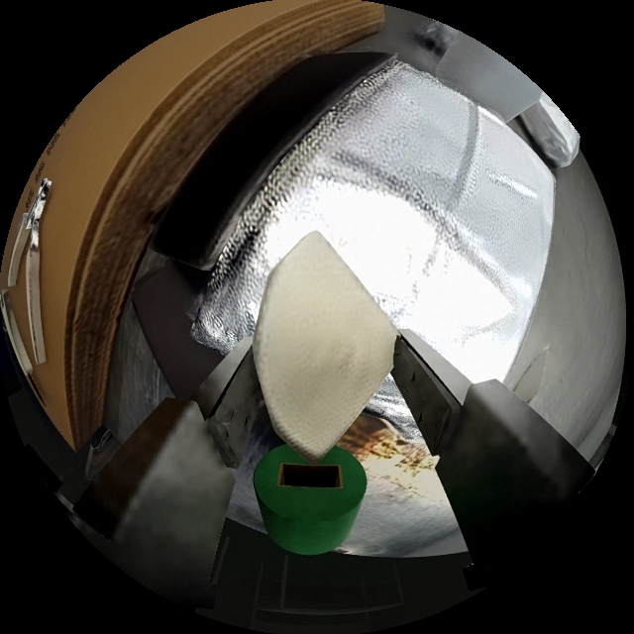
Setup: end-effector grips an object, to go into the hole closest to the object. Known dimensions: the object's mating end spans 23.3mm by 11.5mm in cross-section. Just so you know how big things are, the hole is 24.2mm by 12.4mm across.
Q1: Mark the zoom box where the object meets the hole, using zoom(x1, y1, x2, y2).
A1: zoom(130, 140, 520, 530)
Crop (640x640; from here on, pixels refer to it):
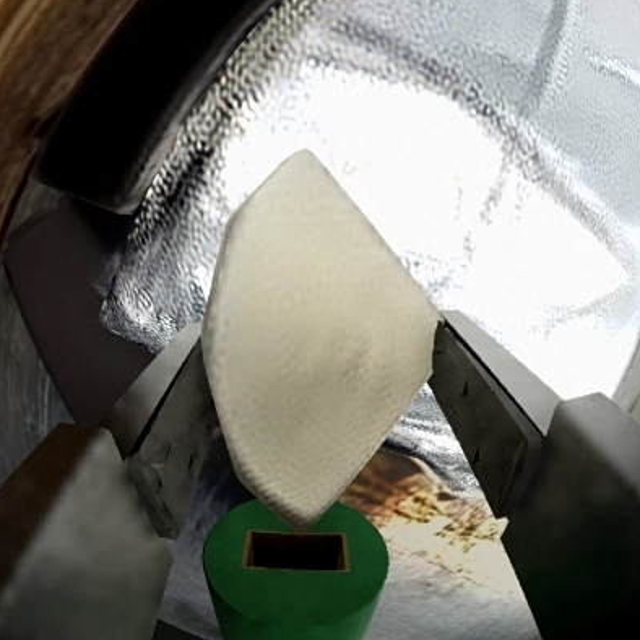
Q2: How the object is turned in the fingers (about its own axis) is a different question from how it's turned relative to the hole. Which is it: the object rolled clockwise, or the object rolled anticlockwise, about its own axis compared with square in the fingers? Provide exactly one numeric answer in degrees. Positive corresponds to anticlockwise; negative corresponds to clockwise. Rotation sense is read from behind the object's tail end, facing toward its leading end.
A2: 18
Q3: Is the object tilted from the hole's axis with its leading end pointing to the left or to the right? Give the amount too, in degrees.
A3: 0 deg
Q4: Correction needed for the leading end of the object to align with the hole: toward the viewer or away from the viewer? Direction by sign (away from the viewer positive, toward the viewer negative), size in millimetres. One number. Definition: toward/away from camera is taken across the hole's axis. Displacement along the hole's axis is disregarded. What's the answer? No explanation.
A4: 0
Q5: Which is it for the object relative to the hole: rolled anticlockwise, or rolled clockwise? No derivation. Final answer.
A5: anticlockwise
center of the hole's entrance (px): (296, 551)
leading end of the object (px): (295, 518)
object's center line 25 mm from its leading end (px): (297, 433)
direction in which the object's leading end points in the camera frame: [-0.04, 0.98, 0.18]
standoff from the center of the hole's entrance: 13 mm
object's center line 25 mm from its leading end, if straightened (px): (298, 433)
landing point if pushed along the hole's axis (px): (294, 551)
